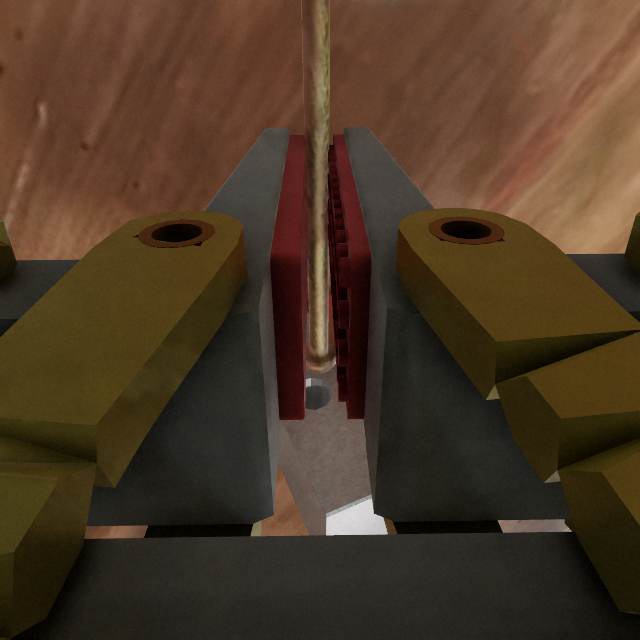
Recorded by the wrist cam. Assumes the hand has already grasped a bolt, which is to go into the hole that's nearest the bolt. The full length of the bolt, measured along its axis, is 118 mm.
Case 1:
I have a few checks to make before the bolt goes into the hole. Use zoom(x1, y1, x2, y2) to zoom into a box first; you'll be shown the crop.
zoom(230, 250, 420, 440)
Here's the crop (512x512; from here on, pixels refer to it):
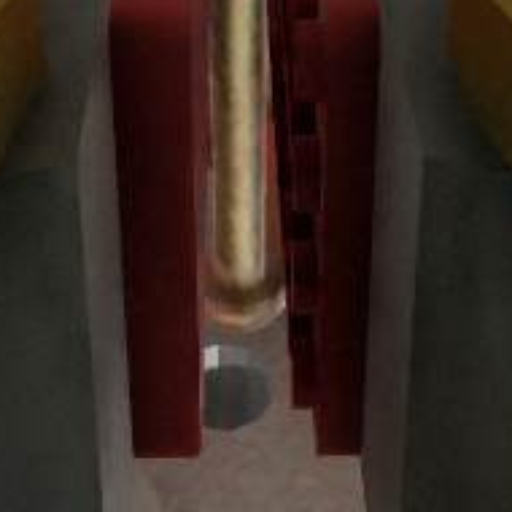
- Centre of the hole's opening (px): (222, 386)
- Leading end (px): (240, 303)
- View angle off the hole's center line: 36°
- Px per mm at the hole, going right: 10.1
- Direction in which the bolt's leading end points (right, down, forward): [0.01, 0.75, 0.66]
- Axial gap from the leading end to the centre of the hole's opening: 12.0 mm
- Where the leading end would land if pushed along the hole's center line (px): (239, 381)
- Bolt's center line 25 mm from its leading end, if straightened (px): (241, 105)
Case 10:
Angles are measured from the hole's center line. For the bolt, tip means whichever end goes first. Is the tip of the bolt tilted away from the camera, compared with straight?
No
